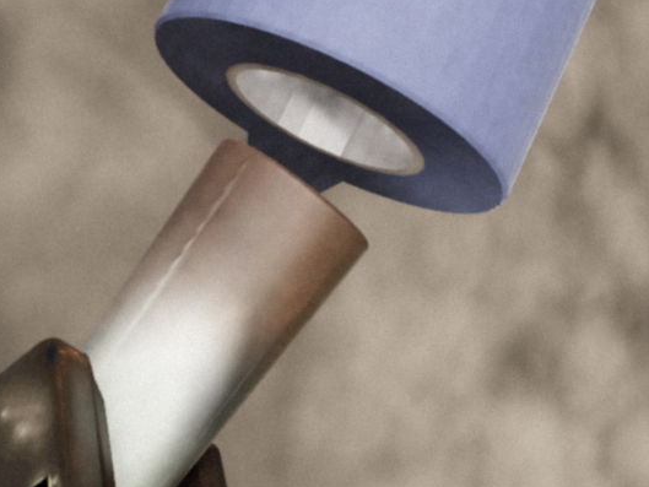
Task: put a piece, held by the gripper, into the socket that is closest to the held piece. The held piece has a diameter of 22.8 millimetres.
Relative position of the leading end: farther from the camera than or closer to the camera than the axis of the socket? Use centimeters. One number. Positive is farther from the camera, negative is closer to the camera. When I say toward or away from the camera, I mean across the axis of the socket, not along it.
-0.4
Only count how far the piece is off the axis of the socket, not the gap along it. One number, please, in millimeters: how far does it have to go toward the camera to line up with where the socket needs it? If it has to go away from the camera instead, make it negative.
-4 mm
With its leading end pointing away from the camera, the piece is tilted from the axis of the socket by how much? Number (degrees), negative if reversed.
-6
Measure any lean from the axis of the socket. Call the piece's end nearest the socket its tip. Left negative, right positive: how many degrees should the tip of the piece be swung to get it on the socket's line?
-10°
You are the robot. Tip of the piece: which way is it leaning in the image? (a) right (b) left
a
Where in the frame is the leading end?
(296, 190)
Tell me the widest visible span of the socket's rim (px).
196 px
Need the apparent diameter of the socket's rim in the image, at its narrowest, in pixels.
55 px
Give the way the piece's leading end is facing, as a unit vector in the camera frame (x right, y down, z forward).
[0.60, -0.78, 0.15]
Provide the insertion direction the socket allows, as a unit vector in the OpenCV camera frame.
[0.45, -0.85, 0.26]
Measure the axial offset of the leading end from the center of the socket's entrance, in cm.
1.1 cm
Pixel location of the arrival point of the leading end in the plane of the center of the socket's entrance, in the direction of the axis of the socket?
(334, 115)
